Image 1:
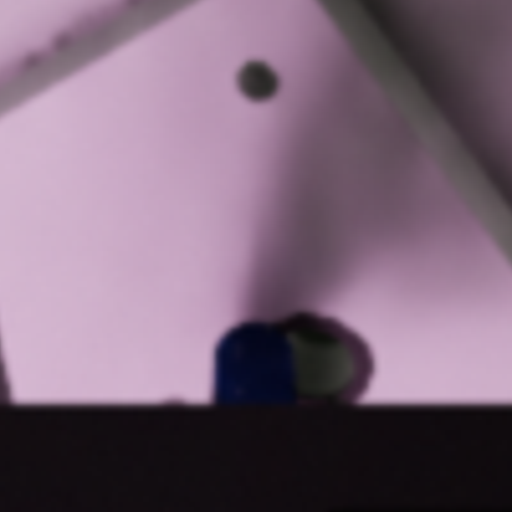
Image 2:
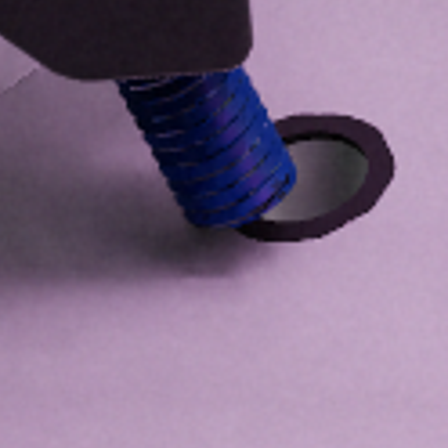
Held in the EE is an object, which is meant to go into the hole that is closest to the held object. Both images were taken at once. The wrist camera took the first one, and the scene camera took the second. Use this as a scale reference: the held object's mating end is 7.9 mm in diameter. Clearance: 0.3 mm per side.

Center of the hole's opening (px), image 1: (311, 365)
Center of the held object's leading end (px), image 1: (253, 357)
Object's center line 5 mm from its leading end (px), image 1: (253, 383)
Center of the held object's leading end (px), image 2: (242, 195)
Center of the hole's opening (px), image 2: (302, 176)
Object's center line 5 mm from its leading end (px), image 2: (210, 134)
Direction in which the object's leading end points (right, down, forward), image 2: [0.41, 0.80, 0.44]
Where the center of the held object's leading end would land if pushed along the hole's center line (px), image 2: (255, 240)
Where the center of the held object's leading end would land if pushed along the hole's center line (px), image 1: (259, 331)

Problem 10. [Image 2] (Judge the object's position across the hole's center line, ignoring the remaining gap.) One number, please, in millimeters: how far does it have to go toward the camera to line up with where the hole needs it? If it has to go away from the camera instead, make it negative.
-4.9 mm

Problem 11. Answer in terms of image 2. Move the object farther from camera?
Yes

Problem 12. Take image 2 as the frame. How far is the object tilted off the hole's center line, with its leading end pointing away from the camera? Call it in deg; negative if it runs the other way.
-10

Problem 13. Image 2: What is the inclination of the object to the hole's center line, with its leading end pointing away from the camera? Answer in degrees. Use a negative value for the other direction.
-10

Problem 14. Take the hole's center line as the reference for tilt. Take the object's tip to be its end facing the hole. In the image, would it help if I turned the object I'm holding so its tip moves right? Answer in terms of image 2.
No

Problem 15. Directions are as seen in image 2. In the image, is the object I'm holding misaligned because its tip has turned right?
Yes
